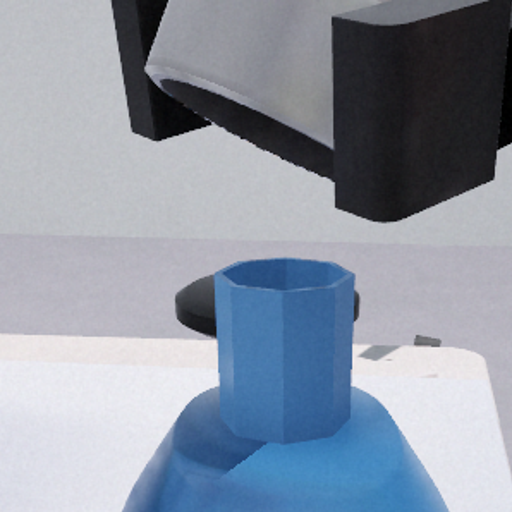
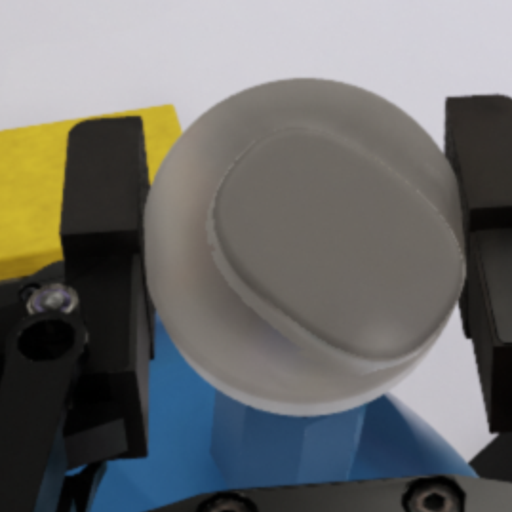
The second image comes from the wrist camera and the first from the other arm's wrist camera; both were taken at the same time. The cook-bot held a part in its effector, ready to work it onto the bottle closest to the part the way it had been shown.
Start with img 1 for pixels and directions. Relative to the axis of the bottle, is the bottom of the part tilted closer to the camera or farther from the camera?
Closer

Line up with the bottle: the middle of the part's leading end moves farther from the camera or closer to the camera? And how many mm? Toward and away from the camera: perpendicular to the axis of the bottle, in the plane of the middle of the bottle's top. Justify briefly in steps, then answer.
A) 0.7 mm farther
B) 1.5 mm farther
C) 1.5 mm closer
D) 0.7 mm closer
Img 1: bottom at (276, 140), bottle at (284, 273)
Img 2: bottom at (304, 257), bottle at (298, 355)
Let g be the gap along the axis, d the offset away from img 1's camera, and s the offset to the right in img 1
s ≈ -0.8 mm
In img 1 it looks 15.2 mm out along the axis: 0.97 g + 0.24 d = 15.2
In img 2 it looks -0.9 mm across the axis (right is positive): 0.86 d - 0.51 s = -0.9
Solving: g = 16.0 mm, d = -1.5 mm
Answer: B

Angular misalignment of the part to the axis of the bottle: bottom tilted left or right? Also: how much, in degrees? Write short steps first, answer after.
Bottom at (276, 140)
10 mm back along its center line: (310, 55)
If it were straight, that would be at (275, 44)
The difference has a component of 35.1 px right
At about 8.66 px/mm, that's 35.1 / 8.66 = 4.1 mm
Its top leans asin(4.1 / 10) = 24° that way, so its bottom points left
Answer: Left, 24°
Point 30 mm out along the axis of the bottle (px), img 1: (282, 4)
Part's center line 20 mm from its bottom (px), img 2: (306, 219)
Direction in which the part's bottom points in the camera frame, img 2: [-0.02, 0.35, 0.94]
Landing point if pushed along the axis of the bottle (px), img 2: (292, 343)
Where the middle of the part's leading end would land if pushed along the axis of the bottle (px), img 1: (277, 276)

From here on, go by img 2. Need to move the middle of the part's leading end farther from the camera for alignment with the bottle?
No

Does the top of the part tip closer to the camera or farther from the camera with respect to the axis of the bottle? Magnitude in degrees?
Closer, 28°
